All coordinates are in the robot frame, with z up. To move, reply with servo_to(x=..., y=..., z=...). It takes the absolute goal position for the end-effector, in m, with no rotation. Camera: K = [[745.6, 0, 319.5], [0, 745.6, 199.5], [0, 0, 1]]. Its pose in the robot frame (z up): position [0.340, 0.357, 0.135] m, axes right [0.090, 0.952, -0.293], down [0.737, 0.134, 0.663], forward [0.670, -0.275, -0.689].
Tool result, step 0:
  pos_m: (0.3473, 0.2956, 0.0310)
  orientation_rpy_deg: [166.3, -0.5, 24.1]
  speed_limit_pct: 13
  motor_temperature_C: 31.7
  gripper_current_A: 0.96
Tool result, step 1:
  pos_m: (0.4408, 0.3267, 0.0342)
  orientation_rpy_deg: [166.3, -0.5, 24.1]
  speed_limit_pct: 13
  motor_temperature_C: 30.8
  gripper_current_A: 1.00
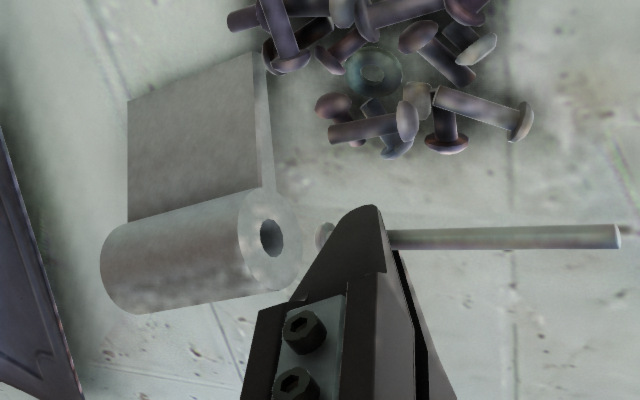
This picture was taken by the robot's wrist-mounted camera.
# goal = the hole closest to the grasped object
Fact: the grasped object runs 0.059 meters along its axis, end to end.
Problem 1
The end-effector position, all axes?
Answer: (0.4408, 0.3267, 0.0342)
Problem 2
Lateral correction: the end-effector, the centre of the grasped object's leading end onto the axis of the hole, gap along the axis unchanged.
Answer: servo_to(x=0.4407, y=0.3267, z=0.0305)
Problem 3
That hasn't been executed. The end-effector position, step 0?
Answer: (0.3473, 0.2956, 0.0310)
